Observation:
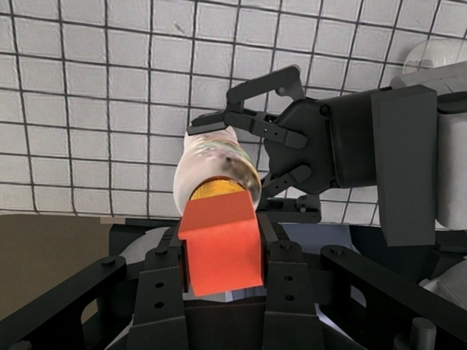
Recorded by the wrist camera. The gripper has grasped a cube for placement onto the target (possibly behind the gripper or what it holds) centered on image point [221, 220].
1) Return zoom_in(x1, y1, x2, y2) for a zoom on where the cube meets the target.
zoom_in(170, 170, 280, 280)
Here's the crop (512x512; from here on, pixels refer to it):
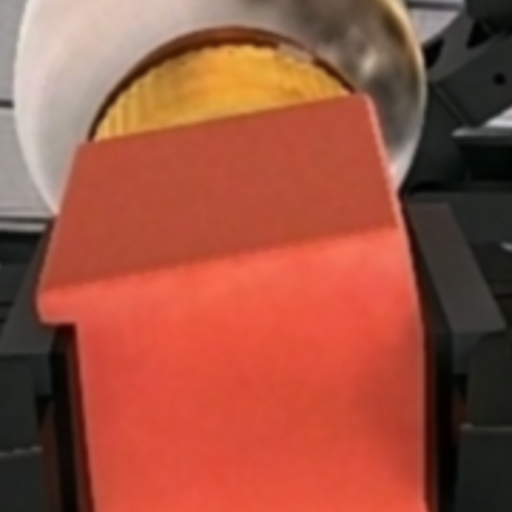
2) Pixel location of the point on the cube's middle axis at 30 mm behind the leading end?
(252, 390)
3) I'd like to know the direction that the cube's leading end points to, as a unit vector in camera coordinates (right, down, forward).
[-0.05, -0.33, 0.94]
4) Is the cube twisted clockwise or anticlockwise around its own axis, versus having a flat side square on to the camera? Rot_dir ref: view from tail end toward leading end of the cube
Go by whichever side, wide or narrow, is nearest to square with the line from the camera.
anticlockwise
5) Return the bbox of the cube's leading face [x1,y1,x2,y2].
[72, 86, 413, 392]
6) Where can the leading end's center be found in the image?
(249, 245)
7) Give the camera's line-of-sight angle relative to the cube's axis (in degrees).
29 degrees
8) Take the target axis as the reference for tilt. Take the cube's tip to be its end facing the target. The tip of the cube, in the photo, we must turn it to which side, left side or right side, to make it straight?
left
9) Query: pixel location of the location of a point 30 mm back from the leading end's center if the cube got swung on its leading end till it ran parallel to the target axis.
(270, 393)
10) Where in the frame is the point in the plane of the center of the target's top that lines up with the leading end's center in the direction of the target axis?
(247, 236)
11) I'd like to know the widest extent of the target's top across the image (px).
307 px
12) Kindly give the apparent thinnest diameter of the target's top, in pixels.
267 px
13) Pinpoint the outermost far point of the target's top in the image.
(259, 364)
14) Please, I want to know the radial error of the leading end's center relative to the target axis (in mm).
1 mm
